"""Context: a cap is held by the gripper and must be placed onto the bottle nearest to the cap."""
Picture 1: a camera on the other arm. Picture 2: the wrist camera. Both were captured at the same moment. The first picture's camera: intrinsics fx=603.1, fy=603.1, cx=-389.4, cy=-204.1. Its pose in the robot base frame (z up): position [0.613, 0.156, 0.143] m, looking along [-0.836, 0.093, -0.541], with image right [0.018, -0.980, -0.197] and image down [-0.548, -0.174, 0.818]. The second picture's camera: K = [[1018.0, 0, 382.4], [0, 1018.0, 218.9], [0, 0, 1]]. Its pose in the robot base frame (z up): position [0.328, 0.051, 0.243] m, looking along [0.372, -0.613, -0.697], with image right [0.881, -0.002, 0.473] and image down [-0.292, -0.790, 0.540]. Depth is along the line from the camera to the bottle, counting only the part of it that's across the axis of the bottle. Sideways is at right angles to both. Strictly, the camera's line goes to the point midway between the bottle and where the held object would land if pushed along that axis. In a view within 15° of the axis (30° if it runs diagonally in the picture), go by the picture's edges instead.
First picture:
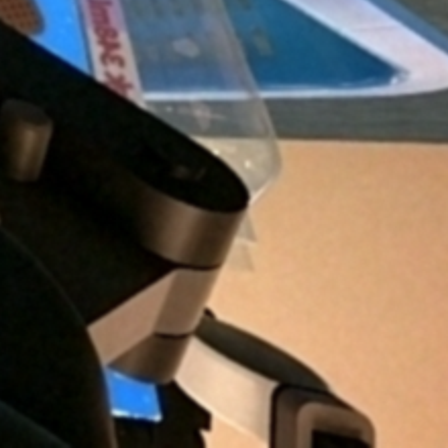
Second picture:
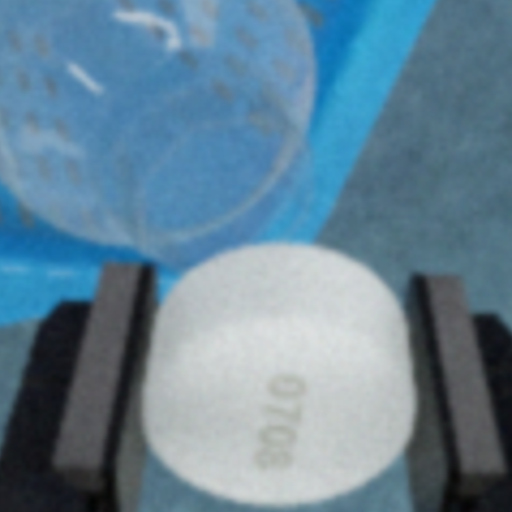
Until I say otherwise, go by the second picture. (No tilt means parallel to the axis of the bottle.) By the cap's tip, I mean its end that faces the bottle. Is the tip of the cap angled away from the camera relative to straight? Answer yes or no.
yes

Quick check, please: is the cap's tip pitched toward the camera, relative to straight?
No

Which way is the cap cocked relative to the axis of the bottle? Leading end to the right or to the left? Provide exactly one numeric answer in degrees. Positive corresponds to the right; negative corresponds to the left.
22
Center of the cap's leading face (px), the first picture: x=249, y=350
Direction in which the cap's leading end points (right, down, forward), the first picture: [0.20, -0.97, 0.15]
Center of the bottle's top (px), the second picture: x=228, y=200
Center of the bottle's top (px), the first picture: x=194, y=261
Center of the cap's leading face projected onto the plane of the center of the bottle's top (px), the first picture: x=226, y=269
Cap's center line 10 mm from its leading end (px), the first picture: x=247, y=386

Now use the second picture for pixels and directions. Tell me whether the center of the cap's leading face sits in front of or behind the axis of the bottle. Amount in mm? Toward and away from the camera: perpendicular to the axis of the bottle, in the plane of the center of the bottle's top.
9.5 mm behind

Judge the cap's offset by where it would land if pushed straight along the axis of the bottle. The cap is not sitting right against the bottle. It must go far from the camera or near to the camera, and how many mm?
Near to the camera, by 9.5 mm.
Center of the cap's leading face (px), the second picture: x=281, y=336
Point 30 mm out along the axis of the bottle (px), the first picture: x=226, y=383
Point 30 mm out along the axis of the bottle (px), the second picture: x=313, y=321
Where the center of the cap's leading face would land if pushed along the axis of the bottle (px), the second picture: x=229, y=255
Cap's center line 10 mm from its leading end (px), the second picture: x=280, y=387

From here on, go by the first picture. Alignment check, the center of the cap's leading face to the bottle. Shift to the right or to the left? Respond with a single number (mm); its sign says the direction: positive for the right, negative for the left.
-7.5

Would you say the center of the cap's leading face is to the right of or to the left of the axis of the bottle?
Right
